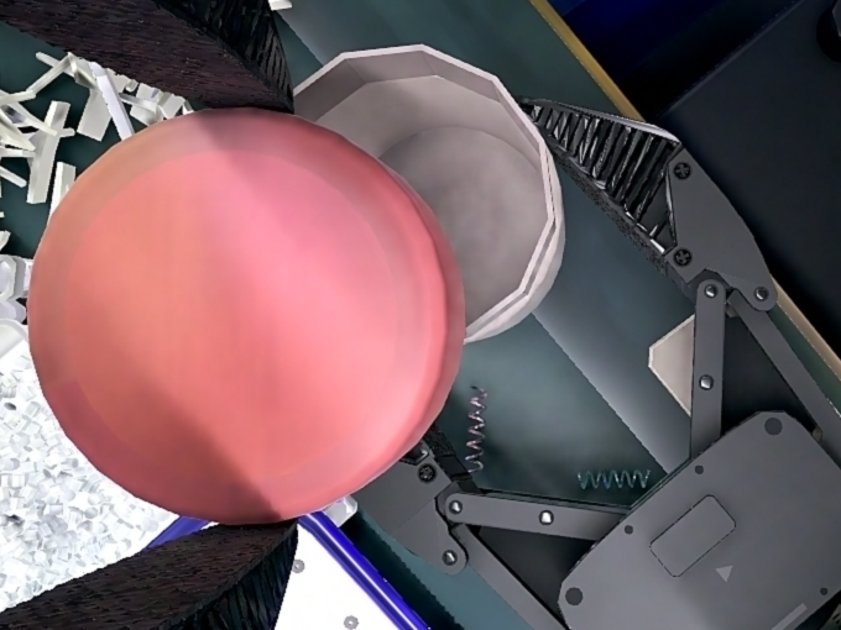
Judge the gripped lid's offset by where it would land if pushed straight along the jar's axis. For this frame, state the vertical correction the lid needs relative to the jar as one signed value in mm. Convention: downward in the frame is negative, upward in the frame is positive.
+28.5 mm
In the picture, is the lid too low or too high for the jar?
It's too low in the picture.
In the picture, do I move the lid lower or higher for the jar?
Move it higher in the picture.
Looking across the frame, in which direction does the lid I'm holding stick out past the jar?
To the left.
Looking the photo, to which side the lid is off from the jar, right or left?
Left
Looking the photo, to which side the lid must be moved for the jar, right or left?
Right
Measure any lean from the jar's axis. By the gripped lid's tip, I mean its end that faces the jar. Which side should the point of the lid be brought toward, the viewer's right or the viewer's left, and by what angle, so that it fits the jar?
The viewer's left, 2°
